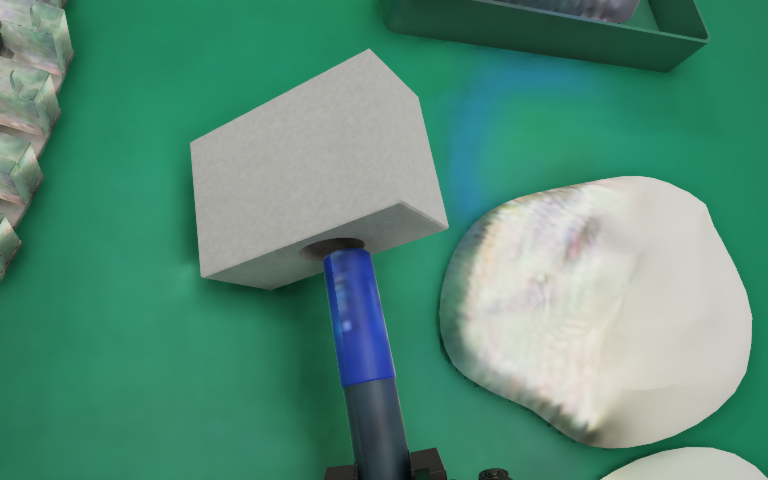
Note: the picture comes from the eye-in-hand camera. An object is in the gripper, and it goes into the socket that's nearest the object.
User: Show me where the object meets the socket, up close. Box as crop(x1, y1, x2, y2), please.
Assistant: crop(200, 150, 470, 420)
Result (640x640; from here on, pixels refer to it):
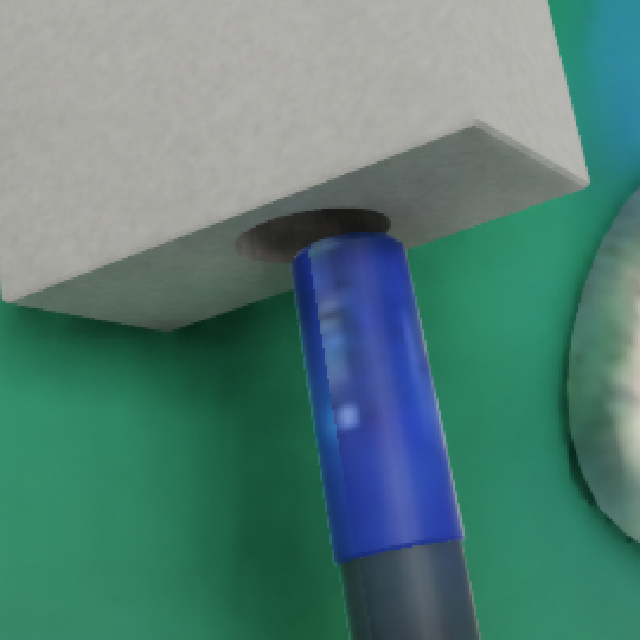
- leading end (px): [346, 250]
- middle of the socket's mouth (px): [312, 236]
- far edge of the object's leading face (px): [348, 267]
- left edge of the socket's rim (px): [233, 249]
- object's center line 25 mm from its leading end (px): [377, 423]
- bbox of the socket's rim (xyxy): [234, 207, 390, 262]
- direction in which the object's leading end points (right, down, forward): [-0.19, -0.93, 0.32]
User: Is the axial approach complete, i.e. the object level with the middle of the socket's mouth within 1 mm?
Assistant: no
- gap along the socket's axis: 2.8 mm
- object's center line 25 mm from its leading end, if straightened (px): [375, 423]
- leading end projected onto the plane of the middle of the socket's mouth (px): [343, 231]
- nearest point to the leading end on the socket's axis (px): [315, 255]
